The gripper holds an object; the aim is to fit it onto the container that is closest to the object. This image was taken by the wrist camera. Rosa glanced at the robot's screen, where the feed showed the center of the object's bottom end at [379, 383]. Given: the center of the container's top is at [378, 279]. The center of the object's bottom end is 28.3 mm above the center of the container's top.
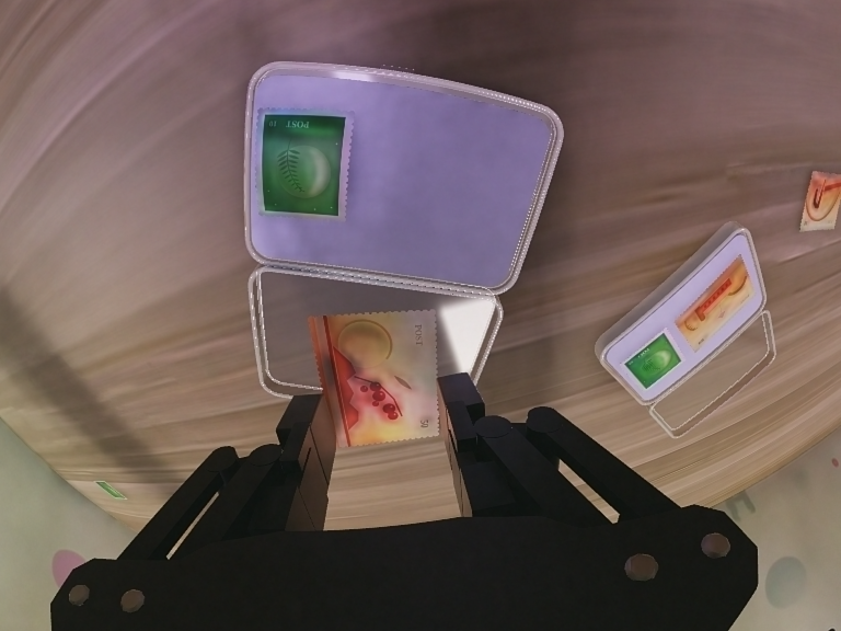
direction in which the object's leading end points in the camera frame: [-0.09, -0.40, 0.91]
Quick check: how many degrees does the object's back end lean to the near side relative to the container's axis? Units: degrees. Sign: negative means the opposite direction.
13
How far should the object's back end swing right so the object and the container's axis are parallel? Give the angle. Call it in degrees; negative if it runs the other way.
-2
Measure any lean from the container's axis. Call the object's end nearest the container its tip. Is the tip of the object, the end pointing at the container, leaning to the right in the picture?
No
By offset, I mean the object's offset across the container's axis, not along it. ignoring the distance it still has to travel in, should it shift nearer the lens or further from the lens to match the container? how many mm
nearer the lens, 13.7 mm
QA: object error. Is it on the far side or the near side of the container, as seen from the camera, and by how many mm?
Far side, 13.7 mm
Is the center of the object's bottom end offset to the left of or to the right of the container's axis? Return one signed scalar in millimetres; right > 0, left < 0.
2.4
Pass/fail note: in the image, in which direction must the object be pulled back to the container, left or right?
Left
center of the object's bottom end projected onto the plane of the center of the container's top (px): [383, 317]
